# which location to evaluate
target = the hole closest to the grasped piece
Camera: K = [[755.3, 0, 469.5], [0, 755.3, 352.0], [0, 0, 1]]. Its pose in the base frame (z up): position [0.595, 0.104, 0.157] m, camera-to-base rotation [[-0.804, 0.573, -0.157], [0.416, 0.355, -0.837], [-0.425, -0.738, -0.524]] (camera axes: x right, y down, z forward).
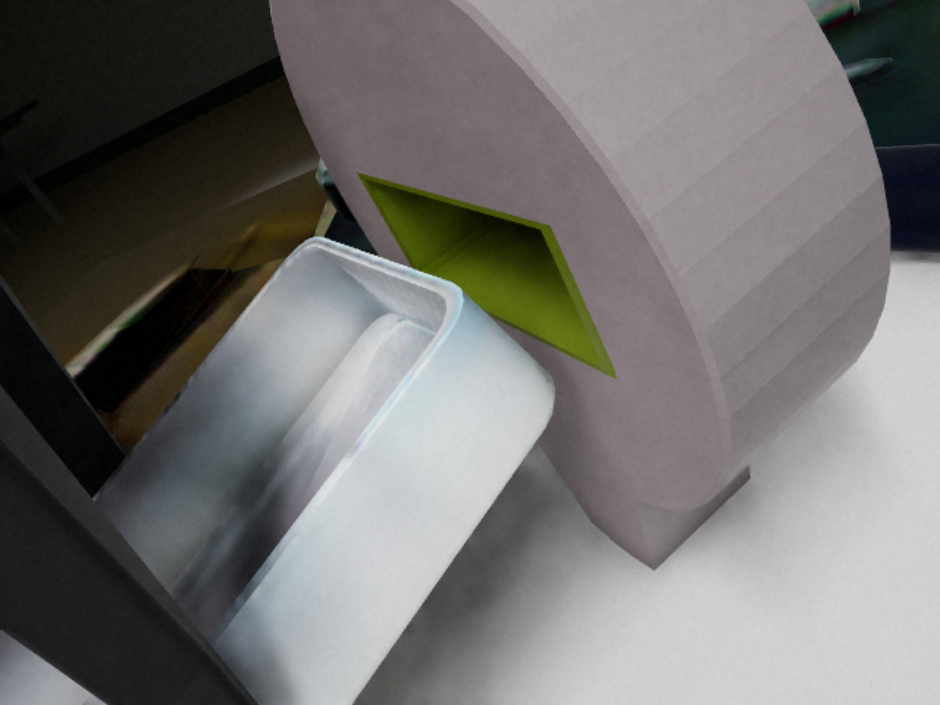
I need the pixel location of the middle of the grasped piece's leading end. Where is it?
(424, 299)
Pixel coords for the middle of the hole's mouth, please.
(467, 260)
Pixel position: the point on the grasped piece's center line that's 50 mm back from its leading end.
(257, 522)
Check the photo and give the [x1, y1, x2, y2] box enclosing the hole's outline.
[365, 179, 603, 368]
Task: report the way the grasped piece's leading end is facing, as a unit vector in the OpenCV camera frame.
[0.58, -0.80, 0.14]
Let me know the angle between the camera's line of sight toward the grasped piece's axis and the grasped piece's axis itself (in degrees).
81°
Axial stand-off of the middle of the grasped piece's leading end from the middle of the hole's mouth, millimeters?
12 mm
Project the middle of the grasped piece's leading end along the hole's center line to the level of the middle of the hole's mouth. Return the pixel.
(472, 262)
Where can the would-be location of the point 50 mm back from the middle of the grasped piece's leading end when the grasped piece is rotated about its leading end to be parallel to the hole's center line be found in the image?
(197, 472)
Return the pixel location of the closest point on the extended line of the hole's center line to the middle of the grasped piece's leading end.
(419, 297)
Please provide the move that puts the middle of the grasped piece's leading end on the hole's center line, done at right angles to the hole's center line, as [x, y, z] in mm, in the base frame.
[0.2, -2.0, 0.0]
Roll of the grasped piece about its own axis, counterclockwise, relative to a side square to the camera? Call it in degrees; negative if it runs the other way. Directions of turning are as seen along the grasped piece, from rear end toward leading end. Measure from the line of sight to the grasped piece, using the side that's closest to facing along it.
-31
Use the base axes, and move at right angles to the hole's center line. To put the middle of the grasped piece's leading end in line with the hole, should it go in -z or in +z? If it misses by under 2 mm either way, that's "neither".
neither
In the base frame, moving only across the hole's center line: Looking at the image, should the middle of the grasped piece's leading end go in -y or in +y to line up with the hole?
-y
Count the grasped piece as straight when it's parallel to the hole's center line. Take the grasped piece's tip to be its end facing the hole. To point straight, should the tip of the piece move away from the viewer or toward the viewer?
away
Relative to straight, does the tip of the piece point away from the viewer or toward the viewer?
toward
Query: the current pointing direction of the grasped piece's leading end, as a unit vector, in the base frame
[-0.95, -0.16, 0.27]
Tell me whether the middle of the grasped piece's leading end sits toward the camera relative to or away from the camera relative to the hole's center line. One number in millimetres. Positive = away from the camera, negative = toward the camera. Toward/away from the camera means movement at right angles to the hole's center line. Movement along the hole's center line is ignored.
-2
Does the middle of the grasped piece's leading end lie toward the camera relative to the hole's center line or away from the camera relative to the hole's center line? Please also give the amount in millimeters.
Toward, 2 mm
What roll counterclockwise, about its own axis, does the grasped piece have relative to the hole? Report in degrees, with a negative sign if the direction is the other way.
0
